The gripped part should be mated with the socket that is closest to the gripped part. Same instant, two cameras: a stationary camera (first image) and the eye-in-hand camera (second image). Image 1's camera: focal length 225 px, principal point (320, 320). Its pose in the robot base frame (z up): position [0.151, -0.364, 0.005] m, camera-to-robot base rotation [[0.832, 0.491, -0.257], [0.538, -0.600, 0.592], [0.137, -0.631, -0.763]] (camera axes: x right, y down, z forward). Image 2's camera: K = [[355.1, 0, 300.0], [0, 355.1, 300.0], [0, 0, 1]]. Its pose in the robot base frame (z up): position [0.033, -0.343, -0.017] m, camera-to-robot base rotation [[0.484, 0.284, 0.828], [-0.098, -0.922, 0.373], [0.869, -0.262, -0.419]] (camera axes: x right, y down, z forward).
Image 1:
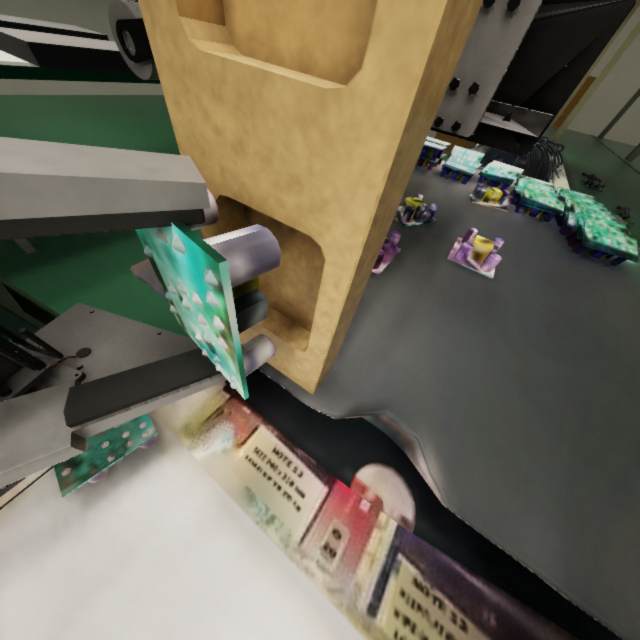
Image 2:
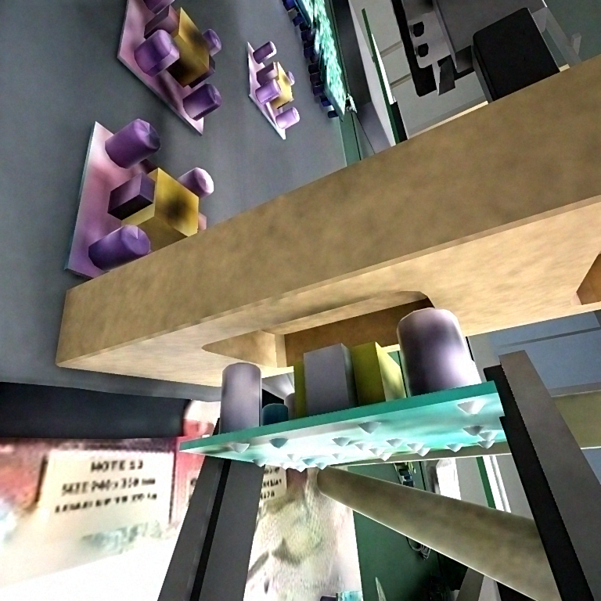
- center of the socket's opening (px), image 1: (268, 287)
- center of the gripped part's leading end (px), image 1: (242, 281)
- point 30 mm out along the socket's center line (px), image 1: (191, 345)
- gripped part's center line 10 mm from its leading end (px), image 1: (212, 295)
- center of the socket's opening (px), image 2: (329, 339)
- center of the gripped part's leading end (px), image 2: (350, 364)
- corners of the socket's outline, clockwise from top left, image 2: (190, 347), (423, 284), (450, 333), (279, 369)
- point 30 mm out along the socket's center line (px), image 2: (347, 478)
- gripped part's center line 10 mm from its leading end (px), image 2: (357, 411)
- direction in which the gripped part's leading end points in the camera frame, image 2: [-0.06, -0.85, 0.53]
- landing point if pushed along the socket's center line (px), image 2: (345, 331)
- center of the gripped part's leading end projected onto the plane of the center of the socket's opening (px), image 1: (259, 270)
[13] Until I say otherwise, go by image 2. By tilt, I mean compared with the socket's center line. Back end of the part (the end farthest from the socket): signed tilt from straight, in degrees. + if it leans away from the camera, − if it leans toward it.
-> -9.9°
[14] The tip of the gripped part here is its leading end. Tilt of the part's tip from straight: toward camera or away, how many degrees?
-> Away, 9.9°
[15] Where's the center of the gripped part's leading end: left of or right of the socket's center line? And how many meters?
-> 0.0041 m right
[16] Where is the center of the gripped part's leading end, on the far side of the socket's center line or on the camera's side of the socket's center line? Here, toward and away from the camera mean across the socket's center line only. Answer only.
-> camera's side
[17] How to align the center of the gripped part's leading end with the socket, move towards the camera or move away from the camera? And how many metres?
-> 0.0051 m away
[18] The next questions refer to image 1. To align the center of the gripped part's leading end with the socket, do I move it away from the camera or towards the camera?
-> away
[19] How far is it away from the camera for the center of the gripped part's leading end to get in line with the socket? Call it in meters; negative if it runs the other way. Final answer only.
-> 0.0024
